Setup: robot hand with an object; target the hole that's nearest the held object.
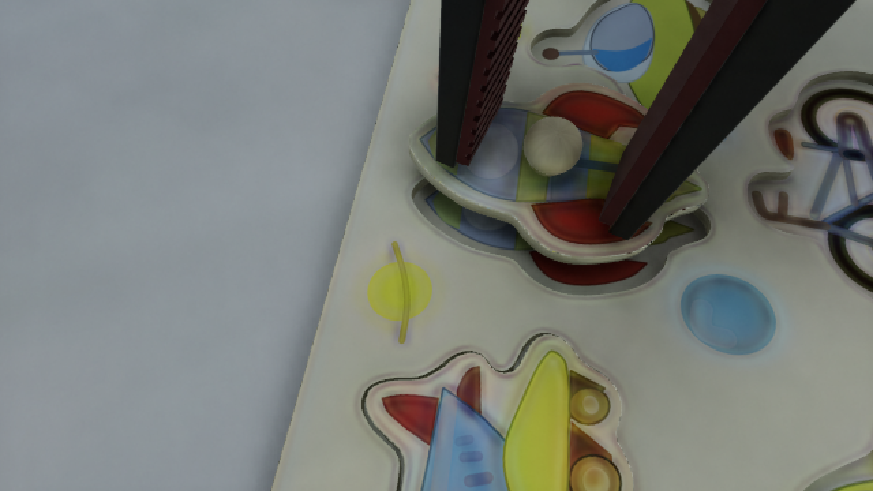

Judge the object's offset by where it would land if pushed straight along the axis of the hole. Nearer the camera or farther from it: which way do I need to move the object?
Nearer the camera.

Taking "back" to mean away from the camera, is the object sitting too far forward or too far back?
too far back

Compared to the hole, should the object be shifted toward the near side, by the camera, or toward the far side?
Toward the near side, 5.7 mm.

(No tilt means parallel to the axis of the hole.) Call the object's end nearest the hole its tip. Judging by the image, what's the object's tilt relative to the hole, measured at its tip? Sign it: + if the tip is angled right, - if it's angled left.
-8°

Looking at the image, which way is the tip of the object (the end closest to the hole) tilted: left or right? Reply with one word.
left

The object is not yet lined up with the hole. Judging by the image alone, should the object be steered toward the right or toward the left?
Toward the right

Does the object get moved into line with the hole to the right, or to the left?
right

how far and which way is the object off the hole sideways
1.8 mm left

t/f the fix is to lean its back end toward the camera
false
